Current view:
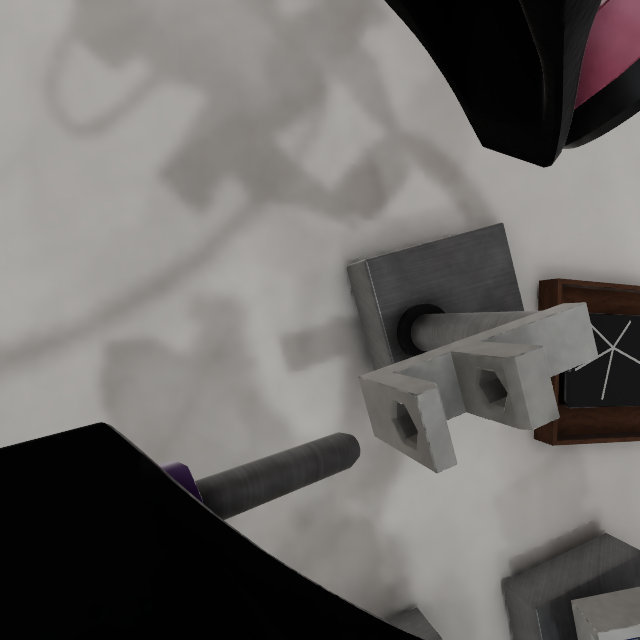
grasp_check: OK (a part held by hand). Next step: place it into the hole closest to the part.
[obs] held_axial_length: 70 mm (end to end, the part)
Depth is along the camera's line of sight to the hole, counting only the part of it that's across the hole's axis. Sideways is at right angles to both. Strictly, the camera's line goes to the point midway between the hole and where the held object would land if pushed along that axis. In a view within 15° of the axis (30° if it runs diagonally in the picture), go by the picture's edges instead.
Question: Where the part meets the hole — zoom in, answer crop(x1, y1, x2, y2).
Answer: crop(210, 260, 440, 490)
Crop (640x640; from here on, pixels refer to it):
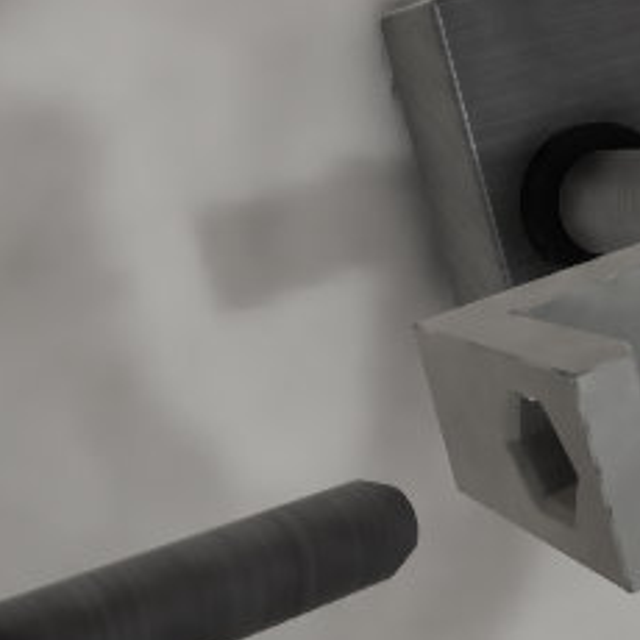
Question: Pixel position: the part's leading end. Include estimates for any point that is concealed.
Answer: [396, 519]
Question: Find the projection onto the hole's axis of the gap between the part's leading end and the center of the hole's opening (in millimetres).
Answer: 13.5
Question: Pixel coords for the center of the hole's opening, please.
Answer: [538, 456]
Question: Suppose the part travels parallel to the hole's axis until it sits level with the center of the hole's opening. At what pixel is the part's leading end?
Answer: [540, 460]
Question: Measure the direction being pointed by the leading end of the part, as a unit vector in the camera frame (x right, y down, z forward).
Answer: [0.79, -0.10, 0.61]
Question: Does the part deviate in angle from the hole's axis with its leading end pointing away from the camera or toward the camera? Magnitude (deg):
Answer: 22° away
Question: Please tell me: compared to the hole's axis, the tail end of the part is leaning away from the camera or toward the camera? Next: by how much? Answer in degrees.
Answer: 22° toward
